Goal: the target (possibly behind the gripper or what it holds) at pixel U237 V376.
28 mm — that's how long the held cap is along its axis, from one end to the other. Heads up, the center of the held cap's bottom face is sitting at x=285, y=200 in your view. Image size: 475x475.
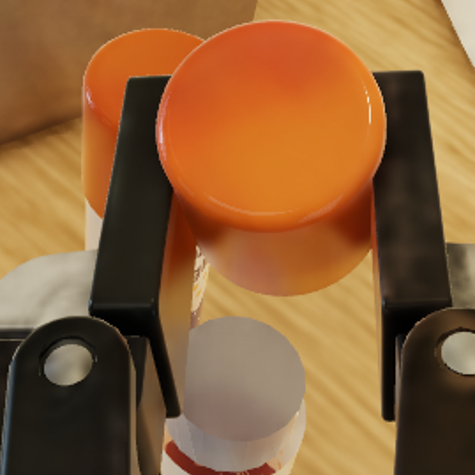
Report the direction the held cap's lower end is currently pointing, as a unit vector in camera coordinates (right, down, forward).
[0.08, 0.41, 0.91]
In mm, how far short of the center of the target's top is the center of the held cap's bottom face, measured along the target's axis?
36.3 mm
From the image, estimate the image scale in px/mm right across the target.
6.5
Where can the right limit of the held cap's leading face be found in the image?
x=383, y=219
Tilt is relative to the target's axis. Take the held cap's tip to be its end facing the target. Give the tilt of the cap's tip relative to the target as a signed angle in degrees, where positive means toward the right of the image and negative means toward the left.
+8°
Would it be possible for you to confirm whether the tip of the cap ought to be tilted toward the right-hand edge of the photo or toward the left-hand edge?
It ought to be tilted toward the left-hand edge.
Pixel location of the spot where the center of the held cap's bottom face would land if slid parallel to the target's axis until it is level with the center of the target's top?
x=253, y=337
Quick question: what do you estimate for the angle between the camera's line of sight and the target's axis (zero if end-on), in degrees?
29
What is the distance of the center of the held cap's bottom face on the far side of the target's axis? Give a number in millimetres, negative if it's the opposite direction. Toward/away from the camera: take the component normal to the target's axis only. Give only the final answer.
7.3
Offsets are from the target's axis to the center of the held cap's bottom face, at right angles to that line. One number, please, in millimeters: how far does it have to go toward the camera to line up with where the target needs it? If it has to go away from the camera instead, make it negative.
+7.3 mm
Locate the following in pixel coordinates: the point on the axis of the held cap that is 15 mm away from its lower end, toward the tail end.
x=278, y=159
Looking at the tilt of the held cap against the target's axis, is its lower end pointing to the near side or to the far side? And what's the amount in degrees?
19° to the far side
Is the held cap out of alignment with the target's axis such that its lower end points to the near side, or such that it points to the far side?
far side
